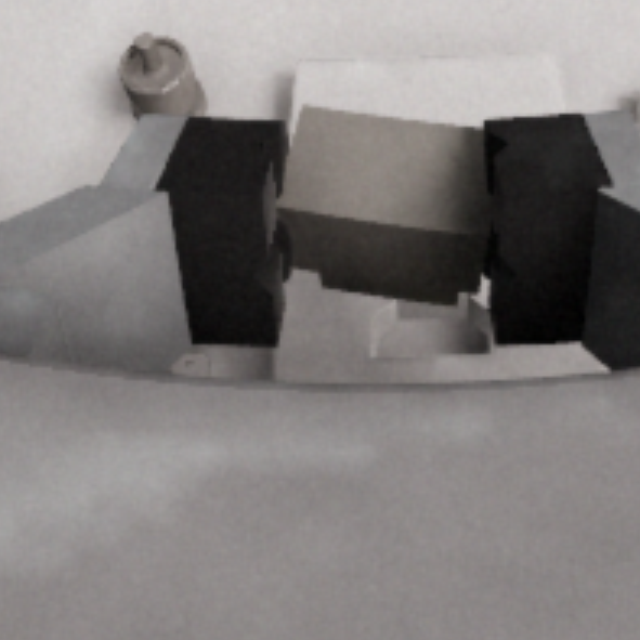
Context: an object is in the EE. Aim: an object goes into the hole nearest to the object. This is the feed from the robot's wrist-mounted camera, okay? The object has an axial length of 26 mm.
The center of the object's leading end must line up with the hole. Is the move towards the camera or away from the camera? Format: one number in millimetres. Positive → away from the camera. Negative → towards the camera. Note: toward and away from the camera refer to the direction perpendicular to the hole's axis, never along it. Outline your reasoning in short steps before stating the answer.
Leading end at [394, 268], hole at [433, 325]
Gap along the axis ≈ 31.1 mm
Pushed straight in, it lands at [401, 344]
Its miss has a component of 17.8 px towards the camera
Scale that way ≈ 5.87 px/mm
Offset = 17.8 / 5.87 = 3.0 mm
=> 3.0
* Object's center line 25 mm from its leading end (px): [390, 172]
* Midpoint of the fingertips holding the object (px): [386, 171]
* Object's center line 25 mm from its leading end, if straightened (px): [386, 172]
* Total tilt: 1°
